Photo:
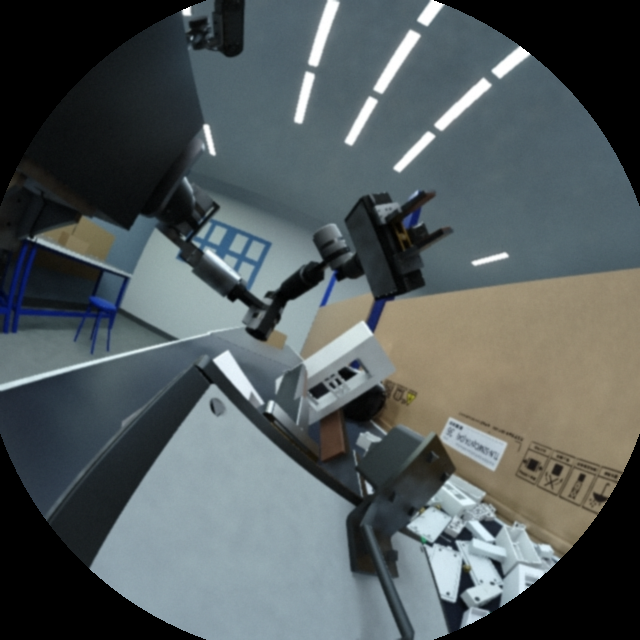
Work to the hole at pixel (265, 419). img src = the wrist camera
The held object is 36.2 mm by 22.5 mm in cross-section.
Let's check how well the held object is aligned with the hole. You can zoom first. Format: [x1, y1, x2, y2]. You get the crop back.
[210, 260, 440, 490]
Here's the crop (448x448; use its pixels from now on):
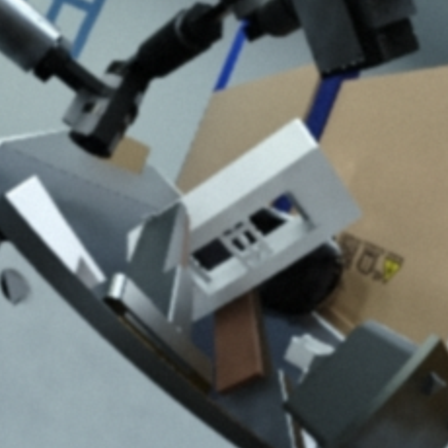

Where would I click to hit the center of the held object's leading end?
[156, 281]

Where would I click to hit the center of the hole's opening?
[107, 310]

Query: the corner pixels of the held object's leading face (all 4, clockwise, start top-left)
[127, 234], [184, 290], [187, 328], [122, 270]

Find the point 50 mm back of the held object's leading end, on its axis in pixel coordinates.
[267, 211]

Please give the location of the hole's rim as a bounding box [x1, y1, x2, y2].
[69, 254, 139, 367]

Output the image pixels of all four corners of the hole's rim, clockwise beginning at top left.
[80, 254], [139, 333], [138, 367], [69, 280]

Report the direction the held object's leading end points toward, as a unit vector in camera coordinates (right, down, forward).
[-0.81, 0.58, 0.12]

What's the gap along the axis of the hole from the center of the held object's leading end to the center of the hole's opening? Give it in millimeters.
17.8 mm

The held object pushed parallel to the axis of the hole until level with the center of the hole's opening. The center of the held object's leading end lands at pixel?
[117, 304]

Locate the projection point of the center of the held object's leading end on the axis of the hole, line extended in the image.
[149, 285]

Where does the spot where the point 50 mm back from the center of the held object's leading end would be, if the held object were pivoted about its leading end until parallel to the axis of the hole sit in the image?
[268, 211]

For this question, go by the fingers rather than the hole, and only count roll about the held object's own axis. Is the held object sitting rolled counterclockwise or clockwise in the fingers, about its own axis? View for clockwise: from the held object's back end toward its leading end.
counterclockwise

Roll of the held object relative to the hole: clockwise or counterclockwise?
counterclockwise

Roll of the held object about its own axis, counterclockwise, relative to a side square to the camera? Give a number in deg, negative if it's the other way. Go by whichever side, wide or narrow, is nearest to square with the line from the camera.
32

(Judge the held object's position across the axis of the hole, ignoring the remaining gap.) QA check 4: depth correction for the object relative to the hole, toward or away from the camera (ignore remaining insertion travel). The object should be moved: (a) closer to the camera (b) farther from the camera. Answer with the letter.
a

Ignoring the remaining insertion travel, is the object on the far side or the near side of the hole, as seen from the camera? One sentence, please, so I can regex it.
It is on the far side.

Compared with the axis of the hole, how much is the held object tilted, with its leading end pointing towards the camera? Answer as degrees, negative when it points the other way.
-13

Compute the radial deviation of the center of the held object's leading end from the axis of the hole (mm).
14.7 mm
